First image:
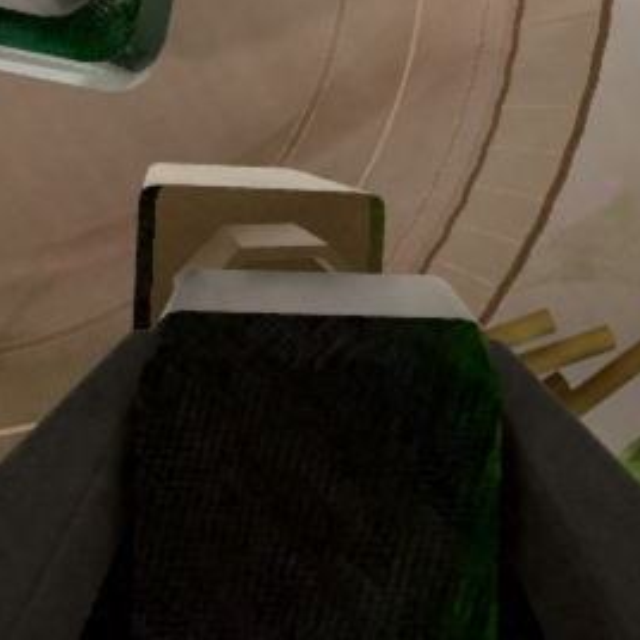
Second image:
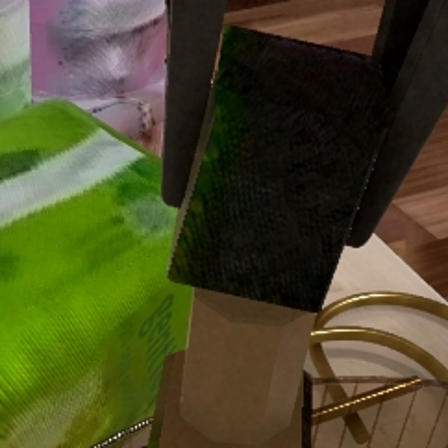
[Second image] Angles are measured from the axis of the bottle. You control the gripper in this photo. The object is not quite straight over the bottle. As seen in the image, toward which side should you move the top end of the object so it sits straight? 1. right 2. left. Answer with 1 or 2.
2

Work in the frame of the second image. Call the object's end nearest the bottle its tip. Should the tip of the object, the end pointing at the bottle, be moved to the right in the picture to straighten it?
Yes

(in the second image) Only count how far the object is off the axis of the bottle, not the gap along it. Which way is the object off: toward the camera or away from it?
Away from the camera, 6.7 mm.

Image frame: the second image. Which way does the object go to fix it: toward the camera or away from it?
Toward the camera, 6.7 mm.

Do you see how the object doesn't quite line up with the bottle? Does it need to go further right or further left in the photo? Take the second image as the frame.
It needs to go further right.

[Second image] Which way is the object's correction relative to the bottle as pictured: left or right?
Right
